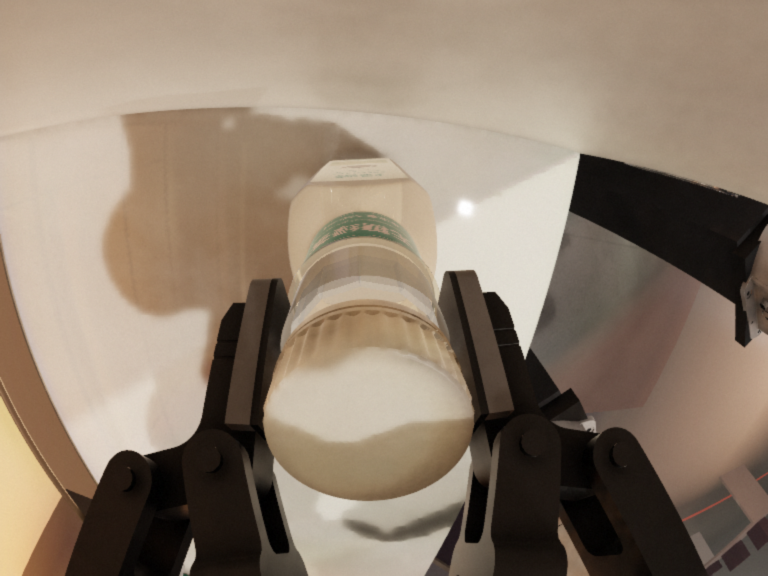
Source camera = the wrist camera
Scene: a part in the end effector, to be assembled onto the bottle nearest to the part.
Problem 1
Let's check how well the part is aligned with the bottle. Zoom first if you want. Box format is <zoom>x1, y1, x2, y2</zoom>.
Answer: <zoom>240, 250, 530, 540</zoom>
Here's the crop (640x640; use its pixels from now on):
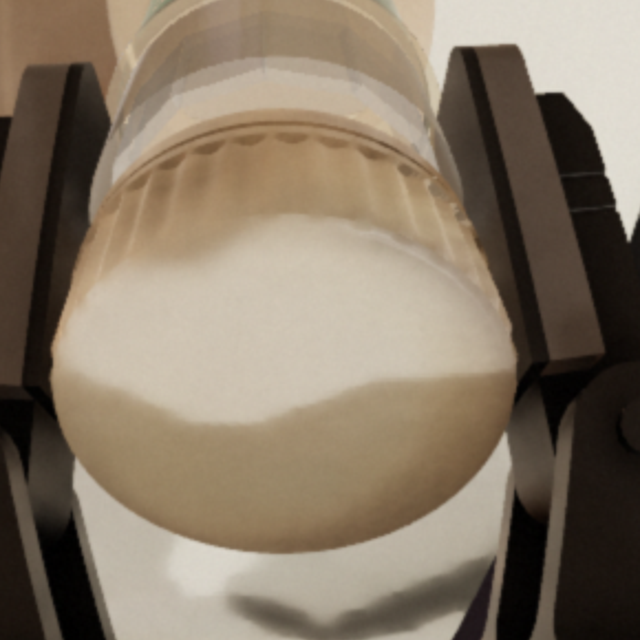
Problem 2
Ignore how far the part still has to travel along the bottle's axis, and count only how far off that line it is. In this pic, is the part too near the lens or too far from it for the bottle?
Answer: Too far
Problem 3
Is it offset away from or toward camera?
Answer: Away
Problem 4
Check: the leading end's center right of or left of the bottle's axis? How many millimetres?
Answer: 0.2 mm right
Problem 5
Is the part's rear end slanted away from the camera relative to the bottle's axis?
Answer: no
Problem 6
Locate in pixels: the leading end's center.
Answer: (282, 293)
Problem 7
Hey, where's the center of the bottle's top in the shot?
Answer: (277, 227)
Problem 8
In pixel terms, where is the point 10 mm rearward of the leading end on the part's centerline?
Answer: (284, 353)
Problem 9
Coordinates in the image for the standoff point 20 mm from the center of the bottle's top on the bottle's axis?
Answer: (283, 364)
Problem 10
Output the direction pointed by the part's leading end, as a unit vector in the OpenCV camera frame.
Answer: [-0.06, -0.33, 0.94]
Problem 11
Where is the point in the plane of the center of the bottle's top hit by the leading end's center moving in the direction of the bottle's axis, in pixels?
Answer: (281, 272)
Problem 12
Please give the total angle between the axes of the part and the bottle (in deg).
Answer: 5
